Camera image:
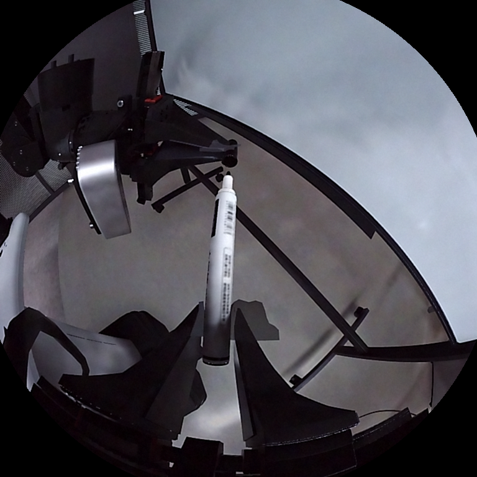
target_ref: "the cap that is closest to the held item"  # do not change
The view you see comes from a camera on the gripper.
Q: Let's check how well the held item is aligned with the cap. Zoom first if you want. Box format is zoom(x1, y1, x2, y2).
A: zoom(180, 120, 280, 220)
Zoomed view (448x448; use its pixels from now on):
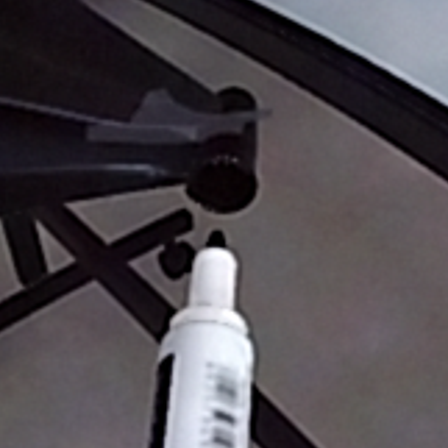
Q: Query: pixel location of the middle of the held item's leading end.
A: x=217, y=231
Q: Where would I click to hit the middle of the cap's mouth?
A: x=222, y=186
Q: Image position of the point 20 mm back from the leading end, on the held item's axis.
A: x=209, y=315
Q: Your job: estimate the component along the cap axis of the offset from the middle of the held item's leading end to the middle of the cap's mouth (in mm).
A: 20.3
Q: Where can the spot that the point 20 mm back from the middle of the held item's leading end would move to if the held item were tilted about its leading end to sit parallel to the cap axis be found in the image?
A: x=209, y=301
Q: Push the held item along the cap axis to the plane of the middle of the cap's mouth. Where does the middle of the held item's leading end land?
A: x=225, y=173
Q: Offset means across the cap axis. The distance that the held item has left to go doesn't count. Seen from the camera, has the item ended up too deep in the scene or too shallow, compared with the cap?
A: Too shallow
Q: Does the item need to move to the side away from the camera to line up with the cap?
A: Yes
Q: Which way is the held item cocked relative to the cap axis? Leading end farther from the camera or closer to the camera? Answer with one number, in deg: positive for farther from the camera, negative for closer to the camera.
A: -10
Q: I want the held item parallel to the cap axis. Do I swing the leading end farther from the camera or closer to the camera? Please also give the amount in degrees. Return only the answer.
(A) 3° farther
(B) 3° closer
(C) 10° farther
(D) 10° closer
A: C
